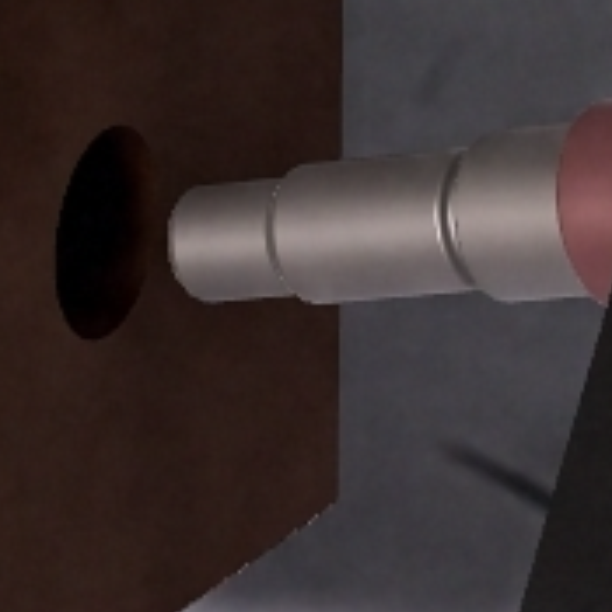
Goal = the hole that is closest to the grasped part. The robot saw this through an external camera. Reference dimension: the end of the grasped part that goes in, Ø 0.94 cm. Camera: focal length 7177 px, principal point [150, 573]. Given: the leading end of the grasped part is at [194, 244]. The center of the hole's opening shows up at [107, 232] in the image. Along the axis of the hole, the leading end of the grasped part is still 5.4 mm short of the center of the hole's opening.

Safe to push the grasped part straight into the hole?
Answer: No. Swing the grasped part's rear end 12.1 degrees down in the image and 10.4 degrees away from the camera, pivoting on its leading end. Shift the grasped part 3 mm toward the camera. Then push it straight in.
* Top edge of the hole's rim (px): [125, 124]
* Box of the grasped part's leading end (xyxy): [160, 186, 228, 303]
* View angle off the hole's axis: 63.3 degrees
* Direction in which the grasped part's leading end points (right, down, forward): [-0.81, 0.05, 0.59]
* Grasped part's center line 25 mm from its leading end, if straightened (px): [531, 302]
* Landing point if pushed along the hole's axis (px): [124, 232]
